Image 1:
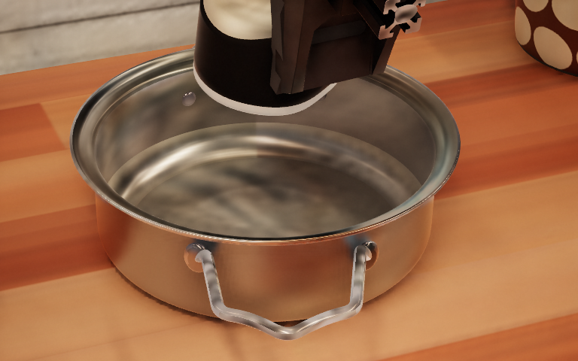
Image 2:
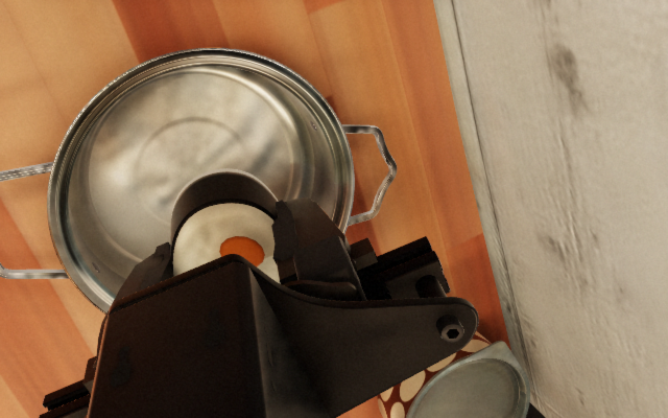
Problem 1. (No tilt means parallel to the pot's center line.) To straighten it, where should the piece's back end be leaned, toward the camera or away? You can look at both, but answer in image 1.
It should be leaned away from the camera.

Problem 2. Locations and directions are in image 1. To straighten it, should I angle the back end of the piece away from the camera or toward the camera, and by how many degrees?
Away from the camera, 10 degrees

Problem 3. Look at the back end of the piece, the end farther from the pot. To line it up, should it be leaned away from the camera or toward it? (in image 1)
Away

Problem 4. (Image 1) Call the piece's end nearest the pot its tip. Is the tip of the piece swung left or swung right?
It's swung left.

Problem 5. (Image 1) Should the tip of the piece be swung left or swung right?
It should be swung right.

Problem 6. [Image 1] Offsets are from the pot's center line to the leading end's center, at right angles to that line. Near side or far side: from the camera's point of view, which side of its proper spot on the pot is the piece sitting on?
Far side

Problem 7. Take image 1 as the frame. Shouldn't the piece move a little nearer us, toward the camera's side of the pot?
Yes
